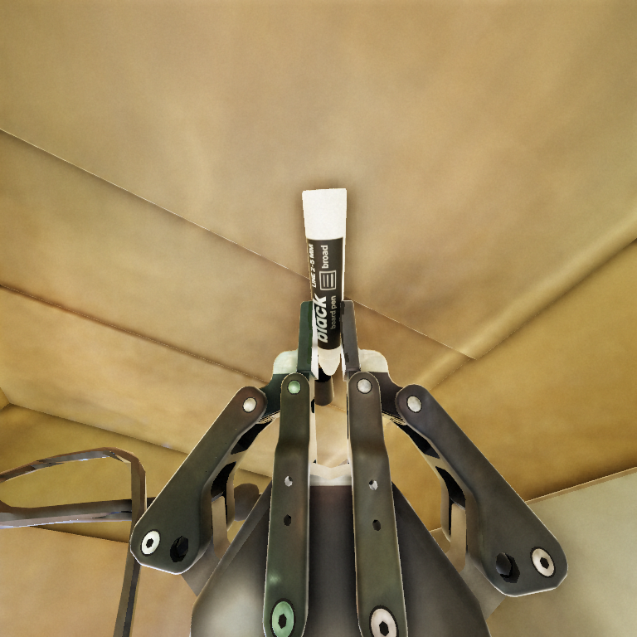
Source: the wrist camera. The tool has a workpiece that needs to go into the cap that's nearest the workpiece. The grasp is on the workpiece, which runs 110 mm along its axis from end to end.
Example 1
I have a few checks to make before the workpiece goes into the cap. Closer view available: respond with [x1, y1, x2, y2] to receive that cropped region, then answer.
[280, 290, 390, 400]
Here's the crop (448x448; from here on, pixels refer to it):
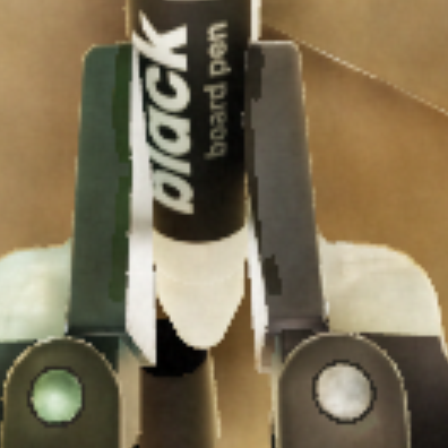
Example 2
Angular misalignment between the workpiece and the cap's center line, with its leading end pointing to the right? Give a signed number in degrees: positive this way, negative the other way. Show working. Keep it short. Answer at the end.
Leading end at x=201, y=329
50 mm back along its center line: x=194, y=90
If it were straight, that would be at x=199, y=78
The difference has a component of 6.1 px to the left
At about 6.96 px/mm, that's 6.1 / 6.96 = 0.9 mm
Its back end leans asin(0.9 / 50) = 1° that way, so its leading end points to the right
=> +1
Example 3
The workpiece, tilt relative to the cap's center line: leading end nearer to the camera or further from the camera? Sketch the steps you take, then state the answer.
Leading end at x=201, y=329
50 mm back along its center line: x=194, y=90
If it were straight, that would be at x=199, y=78
The difference has a component of 10.4 px nearer to the camera
At about 3.28 px/mm, that's 10.4 / 3.28 = 3.2 mm
Its back end leans asin(3.2 / 50) = 4° that way, so its leading end points further from the camera
=> further
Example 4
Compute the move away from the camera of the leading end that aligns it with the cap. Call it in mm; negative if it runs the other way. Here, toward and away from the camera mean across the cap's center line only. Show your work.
Leading end at x=201, y=329, cap at x=169, y=347
Gap along the axis ≈ 8.2 mm
Pushed straight in, it lands at x=201, y=362
Its miss has a component of 15.1 px nearer to the camera
Scale that way ≈ 4.14 px/mm
Offset = 15.1 / 4.14 = 3.6 mm
=> +3.6
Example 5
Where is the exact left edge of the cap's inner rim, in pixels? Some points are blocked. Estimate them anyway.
x=129, y=348
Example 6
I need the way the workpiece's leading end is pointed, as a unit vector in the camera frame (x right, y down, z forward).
[0.05, 0.83, 0.56]
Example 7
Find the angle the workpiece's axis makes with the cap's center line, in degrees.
4
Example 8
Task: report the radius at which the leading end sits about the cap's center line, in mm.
7.0
